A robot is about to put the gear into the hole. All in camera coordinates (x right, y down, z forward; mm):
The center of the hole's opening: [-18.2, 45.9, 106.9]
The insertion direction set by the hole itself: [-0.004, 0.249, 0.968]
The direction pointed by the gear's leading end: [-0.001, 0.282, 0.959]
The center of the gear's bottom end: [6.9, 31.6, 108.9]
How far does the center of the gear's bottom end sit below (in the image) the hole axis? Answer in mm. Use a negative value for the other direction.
-14.3

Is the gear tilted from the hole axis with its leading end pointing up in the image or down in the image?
down

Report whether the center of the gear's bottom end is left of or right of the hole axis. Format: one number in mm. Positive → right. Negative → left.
+25.0
